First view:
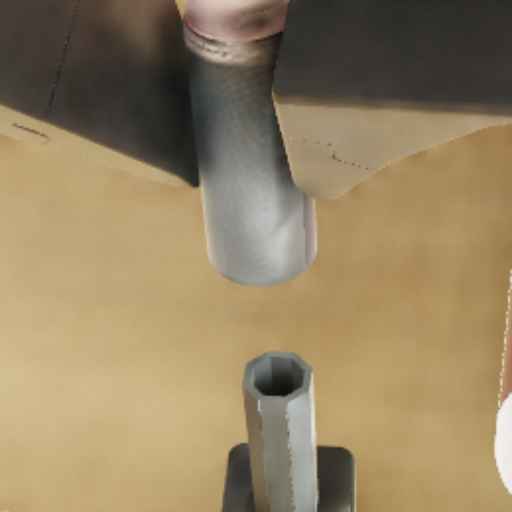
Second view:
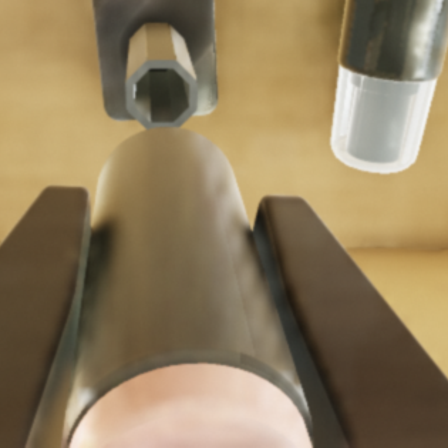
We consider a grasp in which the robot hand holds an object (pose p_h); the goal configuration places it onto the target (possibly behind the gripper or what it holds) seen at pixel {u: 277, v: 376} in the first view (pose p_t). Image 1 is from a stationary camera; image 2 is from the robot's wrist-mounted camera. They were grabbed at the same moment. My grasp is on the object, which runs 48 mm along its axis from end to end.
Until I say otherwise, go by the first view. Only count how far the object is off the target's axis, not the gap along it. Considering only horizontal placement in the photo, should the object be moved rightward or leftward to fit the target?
It should be moved rightward.
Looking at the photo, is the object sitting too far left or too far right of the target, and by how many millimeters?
Too far left, 1 mm
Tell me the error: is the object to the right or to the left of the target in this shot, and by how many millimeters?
To the left, 1 millimeter
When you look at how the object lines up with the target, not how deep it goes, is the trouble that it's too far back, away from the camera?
No
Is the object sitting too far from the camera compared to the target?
No
